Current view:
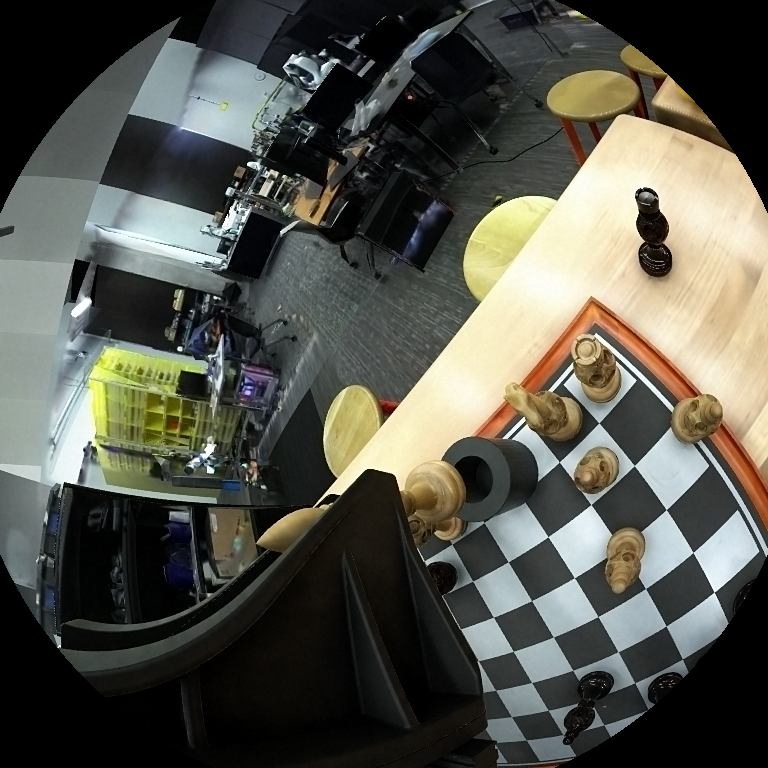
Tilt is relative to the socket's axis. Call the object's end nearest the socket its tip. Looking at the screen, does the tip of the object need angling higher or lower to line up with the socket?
Lower

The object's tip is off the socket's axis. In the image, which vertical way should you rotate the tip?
Down

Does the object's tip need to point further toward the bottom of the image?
Yes

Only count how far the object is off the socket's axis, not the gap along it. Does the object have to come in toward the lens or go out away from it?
out

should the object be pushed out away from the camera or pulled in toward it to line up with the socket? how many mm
pushed out away from the camera, 11.9 mm

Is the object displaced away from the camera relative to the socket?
No

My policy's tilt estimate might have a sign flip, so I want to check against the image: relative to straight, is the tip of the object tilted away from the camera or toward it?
The tip is tilted away from the camera.

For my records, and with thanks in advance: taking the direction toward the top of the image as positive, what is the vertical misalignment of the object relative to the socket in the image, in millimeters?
-3.1 mm

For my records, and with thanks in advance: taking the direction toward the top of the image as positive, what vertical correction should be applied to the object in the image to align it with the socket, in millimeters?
+3.1 mm
